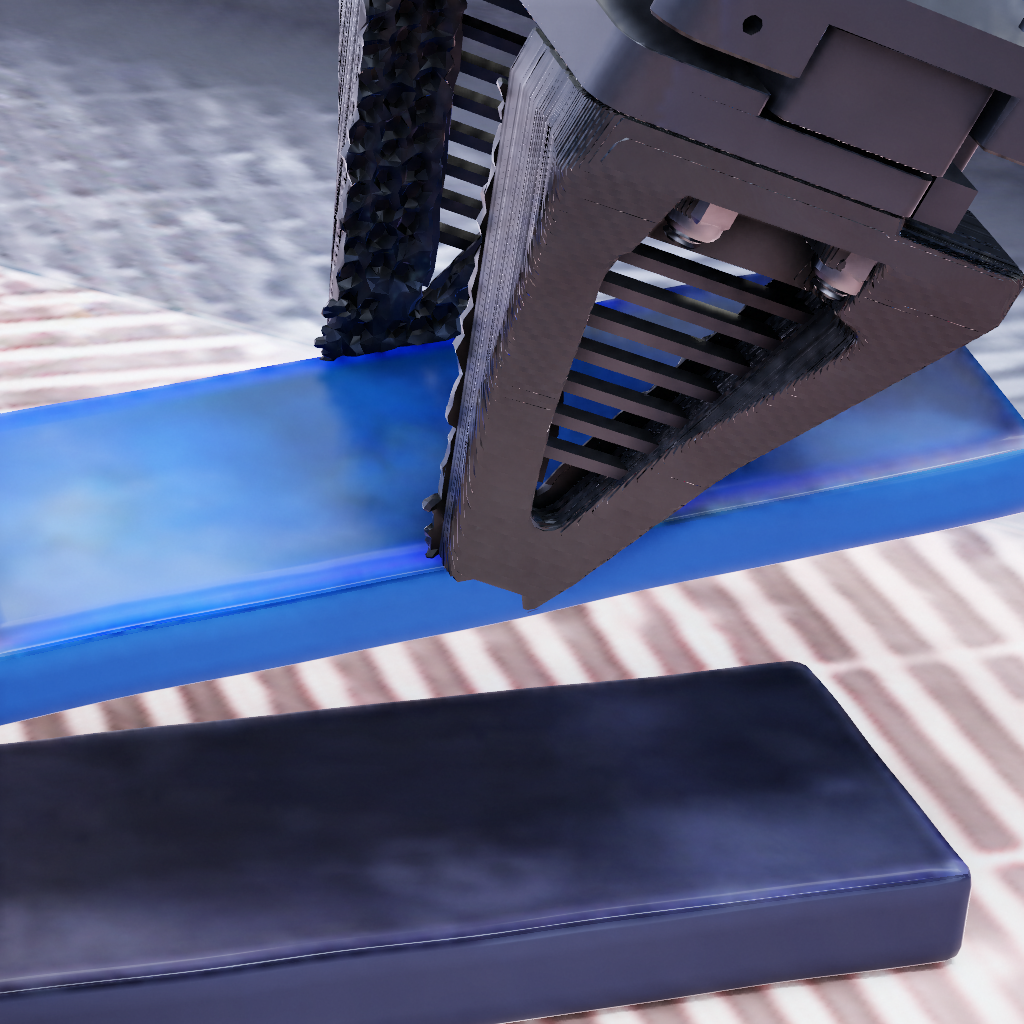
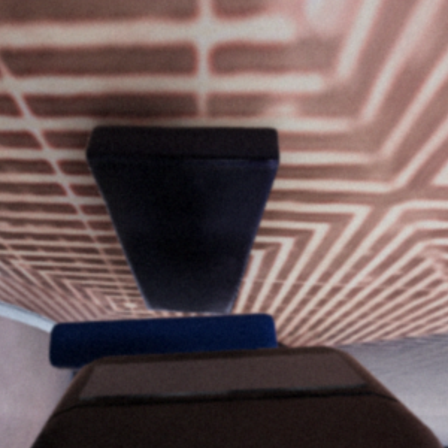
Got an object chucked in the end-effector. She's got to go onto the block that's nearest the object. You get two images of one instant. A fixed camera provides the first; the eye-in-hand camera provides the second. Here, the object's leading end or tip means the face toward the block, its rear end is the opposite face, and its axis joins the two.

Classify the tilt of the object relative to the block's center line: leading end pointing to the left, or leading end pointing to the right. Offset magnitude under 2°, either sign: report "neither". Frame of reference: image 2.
Left

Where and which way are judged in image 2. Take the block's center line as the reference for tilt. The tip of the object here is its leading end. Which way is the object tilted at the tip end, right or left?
Left

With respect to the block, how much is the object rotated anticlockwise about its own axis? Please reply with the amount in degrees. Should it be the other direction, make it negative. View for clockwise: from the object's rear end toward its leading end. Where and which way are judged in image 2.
-0.3

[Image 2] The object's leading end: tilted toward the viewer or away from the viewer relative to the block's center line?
Toward

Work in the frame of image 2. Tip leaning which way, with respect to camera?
Toward the camera.

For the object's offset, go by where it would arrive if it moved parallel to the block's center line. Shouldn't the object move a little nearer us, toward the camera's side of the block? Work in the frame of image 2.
No

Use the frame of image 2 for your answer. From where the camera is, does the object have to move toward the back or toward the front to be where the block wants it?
back
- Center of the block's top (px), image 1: (419, 809)
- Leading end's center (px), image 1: (467, 508)
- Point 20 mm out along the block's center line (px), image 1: (427, 683)
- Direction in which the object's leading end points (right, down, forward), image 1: [0.02, 0.82, 0.57]
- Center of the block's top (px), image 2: (185, 267)
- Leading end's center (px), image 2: (176, 349)
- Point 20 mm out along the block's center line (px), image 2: (182, 301)
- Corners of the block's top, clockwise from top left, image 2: (81, 155), (282, 158), (231, 316), (146, 311)
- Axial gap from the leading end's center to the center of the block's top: 46.3 mm
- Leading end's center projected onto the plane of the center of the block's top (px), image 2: (184, 263)
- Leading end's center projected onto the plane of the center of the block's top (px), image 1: (448, 804)

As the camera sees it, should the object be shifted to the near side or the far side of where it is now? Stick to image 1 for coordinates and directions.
the near side

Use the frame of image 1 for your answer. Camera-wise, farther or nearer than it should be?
Farther
